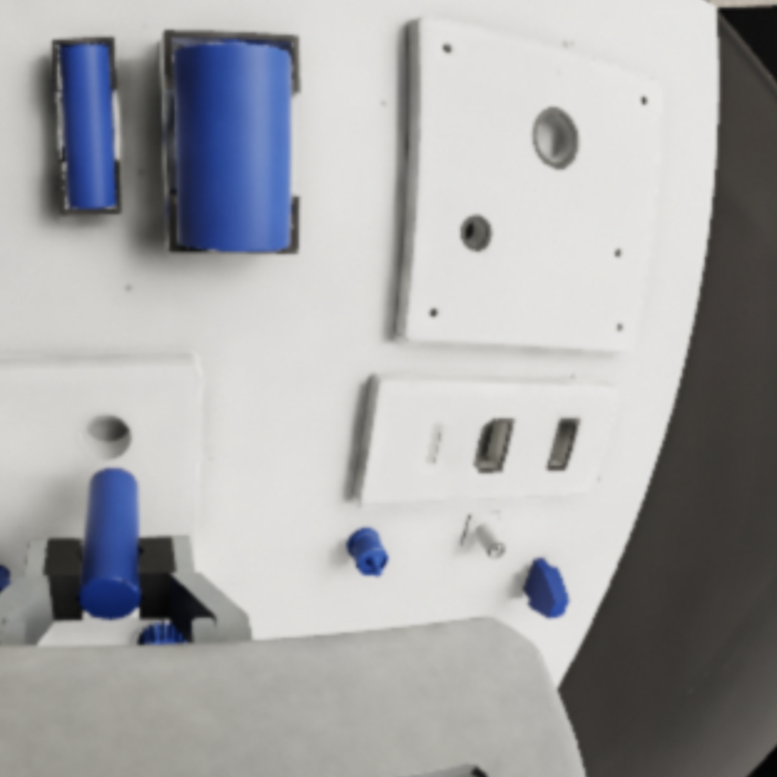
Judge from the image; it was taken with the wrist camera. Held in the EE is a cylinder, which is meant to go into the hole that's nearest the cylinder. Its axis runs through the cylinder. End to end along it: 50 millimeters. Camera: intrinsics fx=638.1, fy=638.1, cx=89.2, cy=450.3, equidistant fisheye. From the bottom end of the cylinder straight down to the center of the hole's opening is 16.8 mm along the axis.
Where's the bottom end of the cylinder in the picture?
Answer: (113, 487)

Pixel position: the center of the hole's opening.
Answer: (106, 438)

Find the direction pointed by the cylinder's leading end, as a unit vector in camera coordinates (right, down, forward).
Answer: [0.05, -0.54, 0.84]

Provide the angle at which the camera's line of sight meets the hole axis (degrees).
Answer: 26

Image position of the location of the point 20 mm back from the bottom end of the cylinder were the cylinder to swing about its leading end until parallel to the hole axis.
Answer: (111, 521)

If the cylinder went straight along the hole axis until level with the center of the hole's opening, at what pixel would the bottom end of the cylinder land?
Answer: (114, 462)

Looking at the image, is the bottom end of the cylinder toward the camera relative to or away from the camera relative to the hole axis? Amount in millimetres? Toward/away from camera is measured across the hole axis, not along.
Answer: 9.2 mm away

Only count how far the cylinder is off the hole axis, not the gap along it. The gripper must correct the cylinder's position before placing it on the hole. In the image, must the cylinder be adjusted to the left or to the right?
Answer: To the left

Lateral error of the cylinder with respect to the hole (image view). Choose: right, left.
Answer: Right

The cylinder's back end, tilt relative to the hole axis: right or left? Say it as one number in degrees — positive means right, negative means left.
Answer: 0

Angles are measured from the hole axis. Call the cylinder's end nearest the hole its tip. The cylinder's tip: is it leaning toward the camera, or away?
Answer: toward

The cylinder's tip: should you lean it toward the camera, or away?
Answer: away
